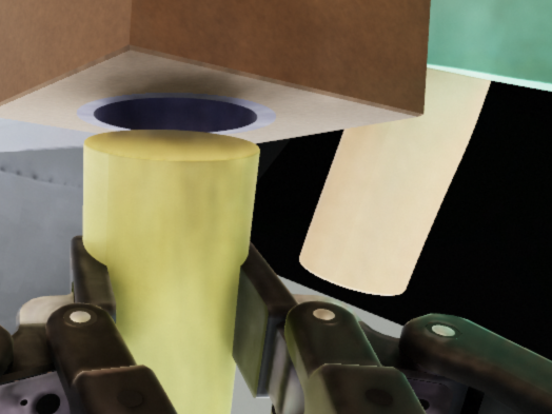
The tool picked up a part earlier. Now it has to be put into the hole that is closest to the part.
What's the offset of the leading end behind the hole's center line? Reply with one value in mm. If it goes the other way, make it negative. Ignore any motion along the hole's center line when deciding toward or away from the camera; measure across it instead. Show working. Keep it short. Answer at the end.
Leading end at (169, 142), hole at (173, 117)
Gap along the axis ≈ 10.7 mm
Pushed straight in, it lands at (172, 94)
Its miss has a component of 23.0 px toward the viewer
Scale that way ≈ 0.97 px/mm
Offset = 23.0 / 0.97 = 23.7 mm
Final answer: -23.7
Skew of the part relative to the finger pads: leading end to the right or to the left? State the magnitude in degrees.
Right, 1°
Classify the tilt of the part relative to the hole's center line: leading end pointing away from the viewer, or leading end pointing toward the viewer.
Toward
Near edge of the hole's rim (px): (175, 97)
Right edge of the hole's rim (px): (259, 119)
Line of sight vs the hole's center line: 78°
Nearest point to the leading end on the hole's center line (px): (171, 159)
